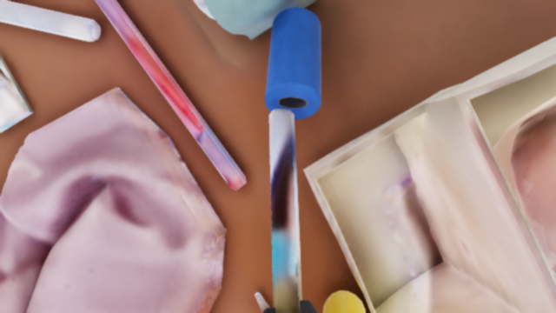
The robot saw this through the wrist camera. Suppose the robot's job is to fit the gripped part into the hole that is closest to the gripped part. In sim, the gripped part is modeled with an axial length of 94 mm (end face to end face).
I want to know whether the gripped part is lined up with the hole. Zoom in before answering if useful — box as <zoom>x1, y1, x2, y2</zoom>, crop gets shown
<zoom>220, 50, 350, 180</zoom>
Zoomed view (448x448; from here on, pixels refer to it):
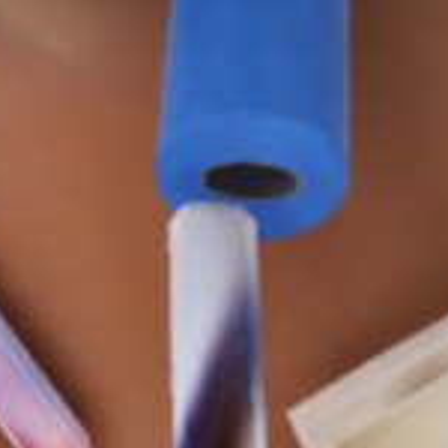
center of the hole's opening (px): (251, 181)
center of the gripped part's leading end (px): (211, 207)
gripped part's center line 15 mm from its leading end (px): (215, 343)
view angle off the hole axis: 50.0°
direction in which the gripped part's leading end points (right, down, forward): [-0.02, -0.94, 0.33]
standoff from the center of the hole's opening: 3 mm
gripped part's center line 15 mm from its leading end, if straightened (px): (203, 328)
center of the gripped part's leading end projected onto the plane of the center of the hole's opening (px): (213, 182)

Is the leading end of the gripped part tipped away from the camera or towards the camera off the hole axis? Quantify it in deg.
12.0° towards

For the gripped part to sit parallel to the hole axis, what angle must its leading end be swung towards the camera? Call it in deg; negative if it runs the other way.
-12.0

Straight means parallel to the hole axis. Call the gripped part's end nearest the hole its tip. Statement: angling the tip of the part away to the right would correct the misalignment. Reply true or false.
true

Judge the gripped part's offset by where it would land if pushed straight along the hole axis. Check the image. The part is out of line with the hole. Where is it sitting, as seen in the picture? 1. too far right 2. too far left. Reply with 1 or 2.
2

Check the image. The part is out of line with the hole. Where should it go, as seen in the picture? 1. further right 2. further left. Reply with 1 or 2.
1
